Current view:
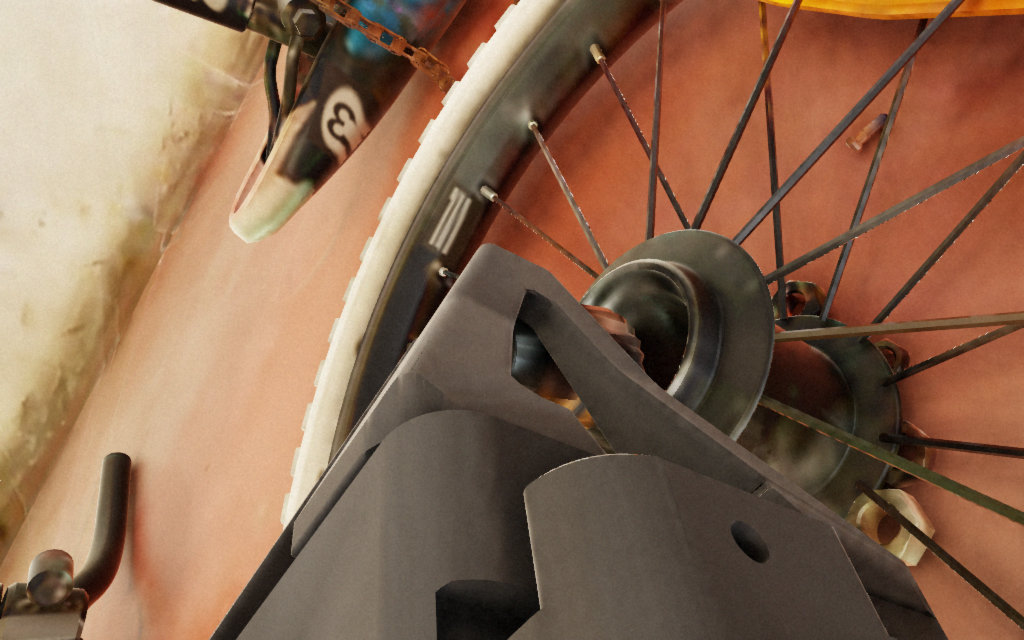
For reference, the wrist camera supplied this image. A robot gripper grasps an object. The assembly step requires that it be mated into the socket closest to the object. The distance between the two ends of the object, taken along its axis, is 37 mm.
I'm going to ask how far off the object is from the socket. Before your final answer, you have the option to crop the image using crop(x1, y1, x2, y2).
crop(450, 240, 820, 610)
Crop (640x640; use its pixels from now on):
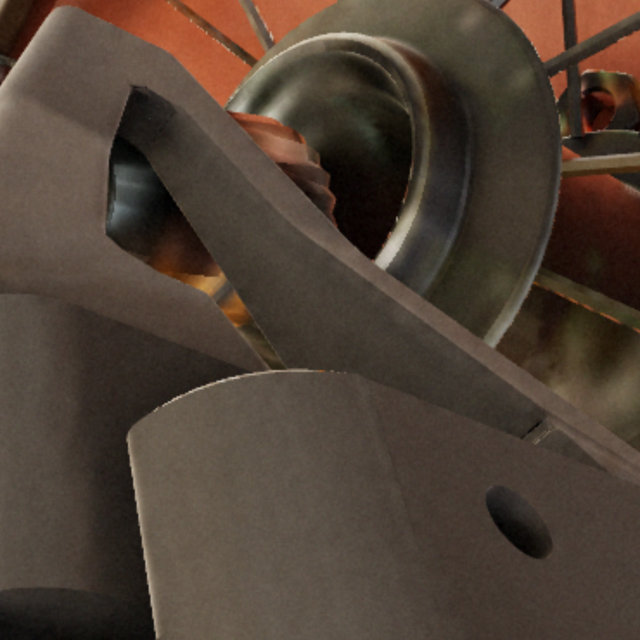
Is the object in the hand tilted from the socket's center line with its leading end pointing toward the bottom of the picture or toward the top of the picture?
up
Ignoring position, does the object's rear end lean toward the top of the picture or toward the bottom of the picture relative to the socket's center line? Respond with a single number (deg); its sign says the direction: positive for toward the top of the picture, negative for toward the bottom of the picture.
-12
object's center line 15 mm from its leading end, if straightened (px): (169, 179)
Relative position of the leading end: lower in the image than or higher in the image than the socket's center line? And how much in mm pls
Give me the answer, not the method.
5.8 mm lower
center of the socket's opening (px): (291, 180)
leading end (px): (264, 222)
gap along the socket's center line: 4.1 mm
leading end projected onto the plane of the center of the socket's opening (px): (288, 234)
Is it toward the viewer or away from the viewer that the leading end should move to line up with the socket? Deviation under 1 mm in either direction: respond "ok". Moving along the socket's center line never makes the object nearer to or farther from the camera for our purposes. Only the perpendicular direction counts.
away
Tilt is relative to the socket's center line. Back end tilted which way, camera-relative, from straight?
Toward the camera.
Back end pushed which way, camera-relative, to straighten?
Away from the camera.
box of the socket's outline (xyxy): [190, 45, 409, 319]
